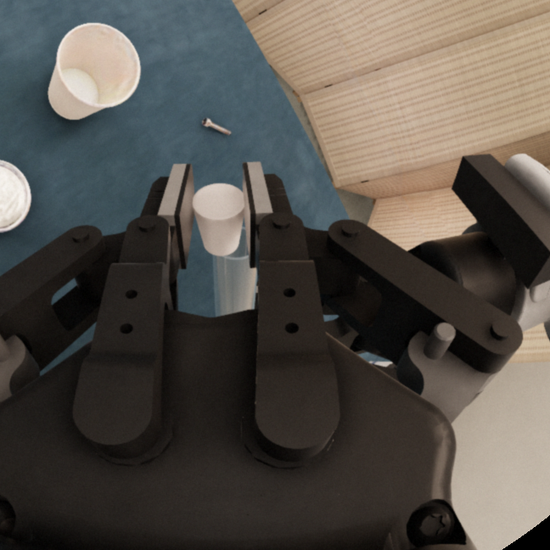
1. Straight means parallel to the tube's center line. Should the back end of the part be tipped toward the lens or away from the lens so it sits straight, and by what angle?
Away from the lens, 5°
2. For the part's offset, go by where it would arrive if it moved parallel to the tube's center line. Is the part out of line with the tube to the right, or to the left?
left
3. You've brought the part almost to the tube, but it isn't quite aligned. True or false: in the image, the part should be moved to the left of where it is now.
False
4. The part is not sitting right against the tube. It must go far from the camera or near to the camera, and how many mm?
Far from the camera, by 2.0 mm.
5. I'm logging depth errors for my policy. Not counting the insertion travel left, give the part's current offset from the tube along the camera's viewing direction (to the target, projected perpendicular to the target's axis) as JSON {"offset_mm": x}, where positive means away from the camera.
{"offset_mm": -2.0}
